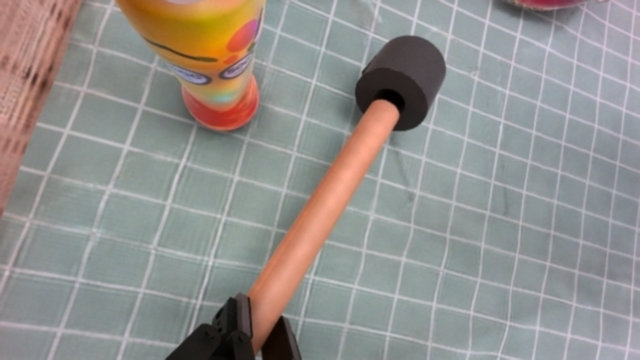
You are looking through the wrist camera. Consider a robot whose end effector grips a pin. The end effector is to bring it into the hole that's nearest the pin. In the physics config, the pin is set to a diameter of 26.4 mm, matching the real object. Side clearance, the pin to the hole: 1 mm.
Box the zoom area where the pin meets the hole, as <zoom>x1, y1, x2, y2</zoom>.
<zoom>300, 70, 440, 210</zoom>
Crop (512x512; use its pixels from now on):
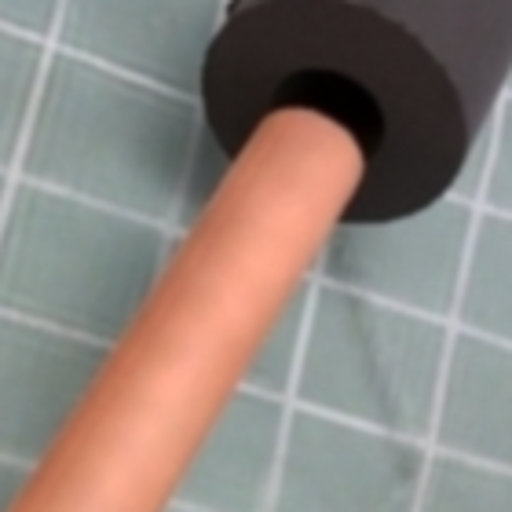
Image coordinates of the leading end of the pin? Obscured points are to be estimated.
(314, 144)
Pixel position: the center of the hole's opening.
(326, 120)
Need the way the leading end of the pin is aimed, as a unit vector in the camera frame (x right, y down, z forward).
[0.52, -0.80, 0.30]
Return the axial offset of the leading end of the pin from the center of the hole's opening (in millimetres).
8 mm
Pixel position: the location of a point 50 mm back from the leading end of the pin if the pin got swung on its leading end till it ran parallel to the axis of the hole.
(221, 296)
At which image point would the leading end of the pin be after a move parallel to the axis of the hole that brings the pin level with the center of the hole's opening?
(328, 122)
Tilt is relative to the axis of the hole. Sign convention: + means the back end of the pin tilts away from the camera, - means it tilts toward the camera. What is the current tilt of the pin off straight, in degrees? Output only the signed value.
+9.3
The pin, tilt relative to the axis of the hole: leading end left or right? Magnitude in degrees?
Right, 0.5°
